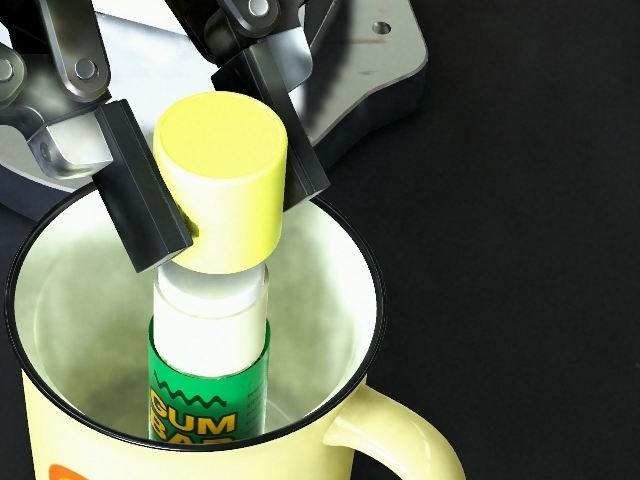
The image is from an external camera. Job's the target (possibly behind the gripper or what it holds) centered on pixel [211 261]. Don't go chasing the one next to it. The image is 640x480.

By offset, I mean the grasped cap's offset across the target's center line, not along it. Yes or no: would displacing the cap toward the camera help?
Yes
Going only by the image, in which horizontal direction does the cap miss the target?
Rightward
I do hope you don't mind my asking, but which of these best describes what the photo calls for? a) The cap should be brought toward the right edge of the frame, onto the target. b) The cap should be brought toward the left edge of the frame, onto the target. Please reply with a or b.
b
